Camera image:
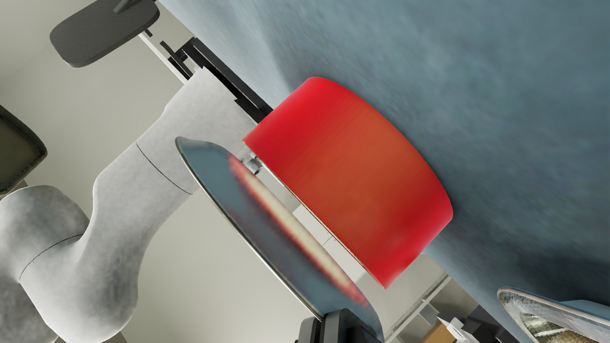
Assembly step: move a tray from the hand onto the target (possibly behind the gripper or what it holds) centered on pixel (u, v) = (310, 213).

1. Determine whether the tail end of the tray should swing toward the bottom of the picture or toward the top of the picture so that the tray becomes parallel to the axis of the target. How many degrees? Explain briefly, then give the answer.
Leading end at x=299, y=226
10 mm back along its center line: x=284, y=240
If it were straight, that would be at x=284, y=241
The difference has a component of 0.3 px toward the top of the picture
At about 2.06 px/mm, that's 0.3 / 2.06 = 0.1 mm
Its tail end leans asin(0.1 / 10) = 1° that way, so its leading end points toward the bottom of the picture
Answer: 1 deg down
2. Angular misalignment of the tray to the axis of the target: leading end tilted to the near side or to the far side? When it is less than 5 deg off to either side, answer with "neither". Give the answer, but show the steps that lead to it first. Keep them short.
If it were straight, the tray would be seen about 92° from end-on
It's seen about 93° from end-on
Its tail end leans 93 - 92 = 1° to the far side, so its leading end points to the near side
Answer: neither
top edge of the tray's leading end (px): x=224, y=145
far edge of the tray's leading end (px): x=302, y=223
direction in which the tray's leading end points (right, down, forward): [0.73, -0.68, 0.06]
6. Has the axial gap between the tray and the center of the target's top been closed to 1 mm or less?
no
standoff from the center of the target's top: 8.6 mm
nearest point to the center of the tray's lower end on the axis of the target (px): x=298, y=225
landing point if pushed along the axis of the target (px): x=312, y=214
